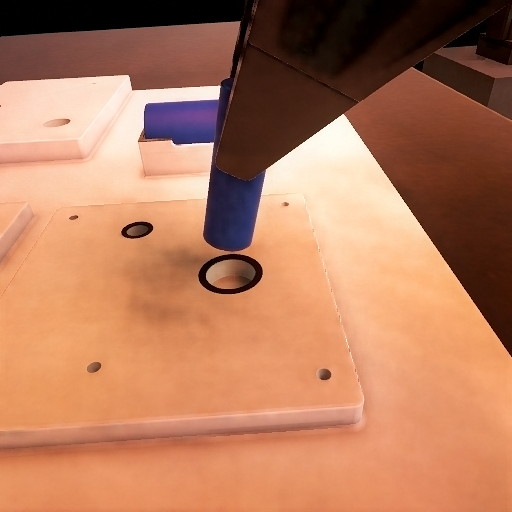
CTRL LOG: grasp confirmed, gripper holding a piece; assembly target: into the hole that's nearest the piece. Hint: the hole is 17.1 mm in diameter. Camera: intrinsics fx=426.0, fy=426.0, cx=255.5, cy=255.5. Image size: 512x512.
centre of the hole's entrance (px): (230, 272)
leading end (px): (227, 238)
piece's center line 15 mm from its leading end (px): (233, 198)
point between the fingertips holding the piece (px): (234, 161)
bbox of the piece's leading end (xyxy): [202, 224, 251, 252]
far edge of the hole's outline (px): (229, 258)
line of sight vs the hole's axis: 52°
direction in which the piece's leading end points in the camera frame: [-0.17, 0.80, 0.57]
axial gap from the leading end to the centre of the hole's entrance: 12.6 mm
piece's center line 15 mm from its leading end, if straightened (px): (223, 197)
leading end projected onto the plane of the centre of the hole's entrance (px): (230, 267)

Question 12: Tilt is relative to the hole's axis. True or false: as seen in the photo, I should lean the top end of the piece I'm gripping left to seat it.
True

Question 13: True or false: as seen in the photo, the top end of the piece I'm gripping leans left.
False

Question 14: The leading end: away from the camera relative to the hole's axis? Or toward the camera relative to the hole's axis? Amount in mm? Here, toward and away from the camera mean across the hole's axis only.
2.8 mm away
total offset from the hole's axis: 2.8 mm
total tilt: 12°
